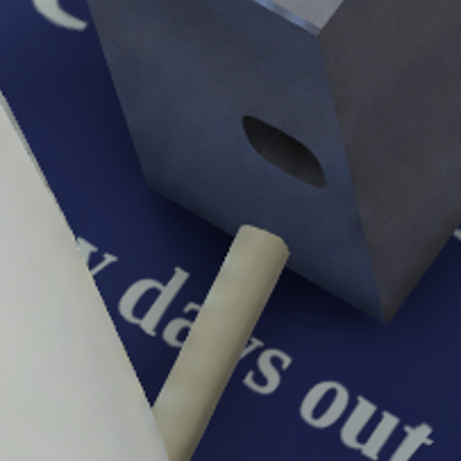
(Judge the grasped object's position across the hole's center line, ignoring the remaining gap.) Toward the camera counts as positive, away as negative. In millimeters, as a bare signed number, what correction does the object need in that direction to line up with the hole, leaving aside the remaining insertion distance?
1.5
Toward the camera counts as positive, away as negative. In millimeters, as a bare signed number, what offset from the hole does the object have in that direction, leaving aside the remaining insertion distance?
-1.5
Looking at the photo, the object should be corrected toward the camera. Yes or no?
Yes
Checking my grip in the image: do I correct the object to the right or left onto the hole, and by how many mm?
Left, 3.8 mm
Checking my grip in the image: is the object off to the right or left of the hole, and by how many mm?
Right, 3.8 mm
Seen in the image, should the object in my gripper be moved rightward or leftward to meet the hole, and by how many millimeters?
Leftward, 3.8 mm
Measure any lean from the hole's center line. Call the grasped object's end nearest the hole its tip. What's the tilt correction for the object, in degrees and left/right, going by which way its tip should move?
10° right
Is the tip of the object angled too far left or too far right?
Too far left
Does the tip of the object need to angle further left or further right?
Further right
